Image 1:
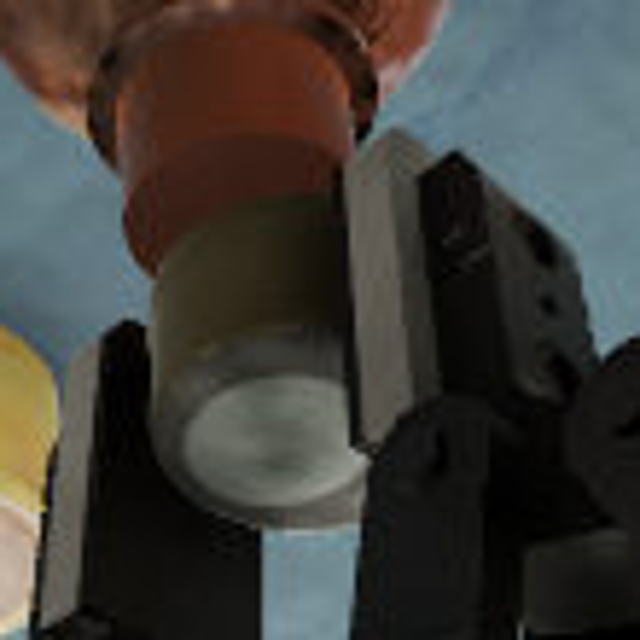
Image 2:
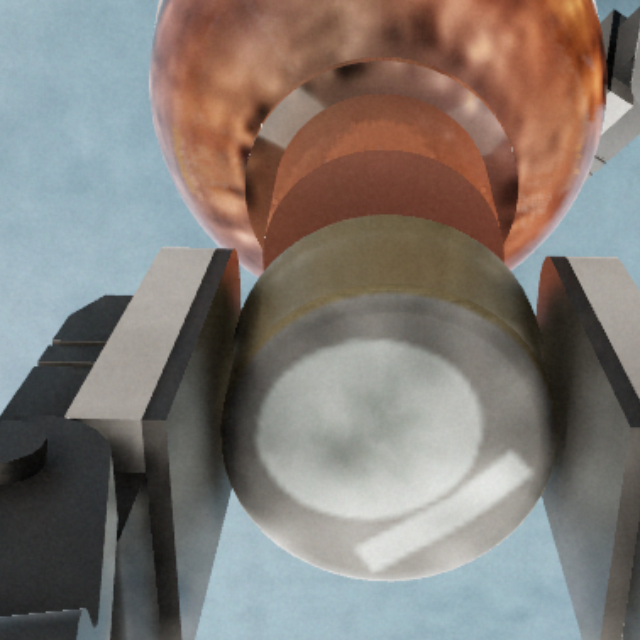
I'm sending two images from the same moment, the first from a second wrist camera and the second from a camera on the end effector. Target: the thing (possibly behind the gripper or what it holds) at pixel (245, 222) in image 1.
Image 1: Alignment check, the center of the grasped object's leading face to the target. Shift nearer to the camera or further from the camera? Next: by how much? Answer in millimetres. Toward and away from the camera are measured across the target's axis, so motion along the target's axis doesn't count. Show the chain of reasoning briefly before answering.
Image 1: leading end at [302, 308], target at [245, 222]
Image 2: leading end at [387, 360], target at [383, 263]
Let g be the gap along the axis, d the offset away from image 1's camera, and s the offset to the right in image 1
s ≈ 4.5 mm
In image 1 it looks 9.3 mm out along the axis: 0.73 g + 0.69 d - 0.01 s = 9.3
In image 2 it looks 0.0 mm across the axis (right is positive): -0.66 d + 0.75 s = 0.0
Solving: g = 8.0 mm, d = 5.1 mm
=> nearer, 5.1 mm
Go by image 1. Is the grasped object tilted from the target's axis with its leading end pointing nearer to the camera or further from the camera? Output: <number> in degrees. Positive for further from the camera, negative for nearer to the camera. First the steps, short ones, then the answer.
Leading end at [302, 308]
10 mm back along its center line: [304, 380]
If it were straight, that would be at [314, 386]
The difference has a component of 6.3 px nearer to the camera
At about 6.34 px/mm, that's 6.3 / 6.34 = 1.0 mm
Its rear end leans asin(1.0 / 10) = 6° that way, so its leading end points further from the camera
=> 6
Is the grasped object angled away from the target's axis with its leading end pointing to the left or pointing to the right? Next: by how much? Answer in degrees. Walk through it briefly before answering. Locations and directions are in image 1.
Leading end at [302, 308]
10 mm back along its center line: [304, 380]
If it were straight, that would be at [314, 386]
The difference has a component of 8.5 px to the left
At about 10.38 px/mm, that's 8.5 / 10.38 = 0.8 mm
Its rear end leans asin(0.8 / 10) = 5° that way, so its leading end points to the right
=> right, 5 deg
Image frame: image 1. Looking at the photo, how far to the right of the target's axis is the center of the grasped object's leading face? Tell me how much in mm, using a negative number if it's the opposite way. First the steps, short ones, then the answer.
Leading end at [302, 308], target at [245, 222]
Gap along the axis ≈ 8.2 mm
Pushed straight on, it lands at [293, 249]
Its miss has a component of 43.9 px to the right
Scale that way ≈ 9.75 px/mm
Offset = 43.9 / 9.75 = 4.5 mm
=> 4.5
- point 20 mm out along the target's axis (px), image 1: [264, 375]
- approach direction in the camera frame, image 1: [-0.13, -0.63, 0.76]
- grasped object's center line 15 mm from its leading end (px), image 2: [390, 432]
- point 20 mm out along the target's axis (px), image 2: [387, 368]
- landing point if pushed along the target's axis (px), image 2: [386, 319]
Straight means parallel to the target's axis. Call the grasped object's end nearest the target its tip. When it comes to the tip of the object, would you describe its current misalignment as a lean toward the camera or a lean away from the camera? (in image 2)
Away
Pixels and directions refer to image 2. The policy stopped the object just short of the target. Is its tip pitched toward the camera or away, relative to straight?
Its tip is pitched away from the camera.
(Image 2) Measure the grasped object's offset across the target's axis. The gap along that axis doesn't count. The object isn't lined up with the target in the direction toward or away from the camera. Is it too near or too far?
Too far
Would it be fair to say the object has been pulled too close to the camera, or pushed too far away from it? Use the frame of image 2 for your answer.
pushed
